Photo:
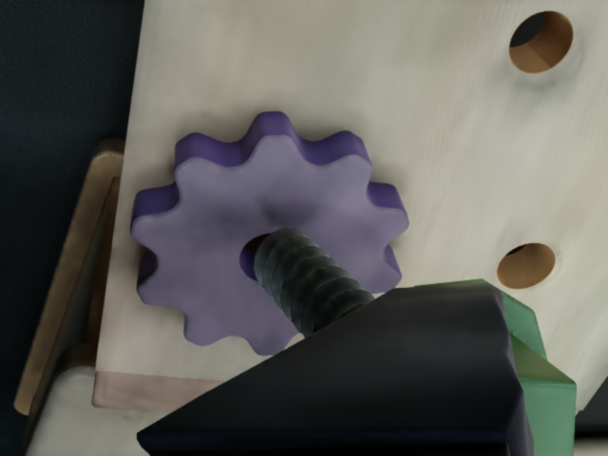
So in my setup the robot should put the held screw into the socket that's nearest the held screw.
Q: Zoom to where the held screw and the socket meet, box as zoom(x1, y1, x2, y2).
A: zoom(160, 110, 460, 410)
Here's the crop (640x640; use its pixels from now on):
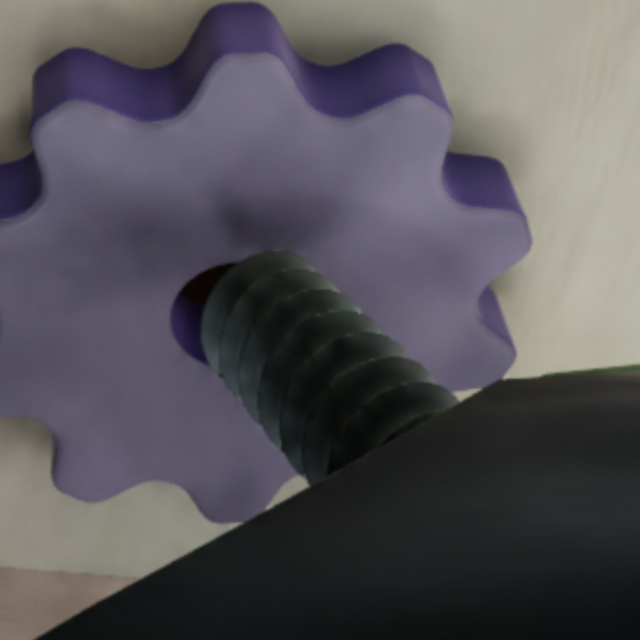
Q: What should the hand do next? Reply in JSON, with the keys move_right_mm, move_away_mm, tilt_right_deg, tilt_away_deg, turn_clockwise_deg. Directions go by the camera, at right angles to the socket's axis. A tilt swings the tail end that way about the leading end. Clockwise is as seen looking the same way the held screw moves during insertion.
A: {"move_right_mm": -1.9, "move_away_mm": 7.3, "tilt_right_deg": -18, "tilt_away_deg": 11, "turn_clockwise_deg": 0}
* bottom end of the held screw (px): (259, 305)
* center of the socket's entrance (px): (238, 317)
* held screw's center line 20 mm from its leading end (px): (366, 417)
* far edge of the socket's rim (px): (246, 368)
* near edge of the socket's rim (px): (230, 263)
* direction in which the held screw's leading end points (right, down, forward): [-0.41, -0.37, 0.84]
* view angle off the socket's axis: 39.3°
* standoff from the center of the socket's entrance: 7.7 mm
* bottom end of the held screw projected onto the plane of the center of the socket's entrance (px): (250, 249)
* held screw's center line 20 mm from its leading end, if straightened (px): (286, 478)
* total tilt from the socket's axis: 20.9°
